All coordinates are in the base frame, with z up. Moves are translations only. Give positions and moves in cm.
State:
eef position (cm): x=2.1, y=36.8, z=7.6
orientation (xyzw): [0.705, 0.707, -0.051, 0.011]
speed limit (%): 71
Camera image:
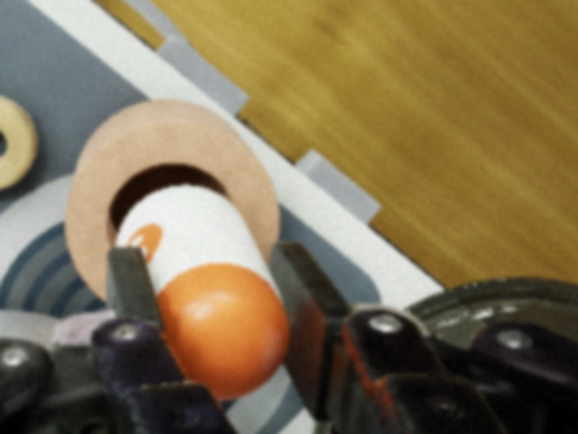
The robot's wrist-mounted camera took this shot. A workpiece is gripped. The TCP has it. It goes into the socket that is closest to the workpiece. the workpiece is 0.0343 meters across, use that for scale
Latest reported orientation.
[0.705, 0.707, -0.051, 0.011]
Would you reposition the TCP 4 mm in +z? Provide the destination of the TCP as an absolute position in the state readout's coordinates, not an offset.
x=2.1, y=36.8, z=8.0
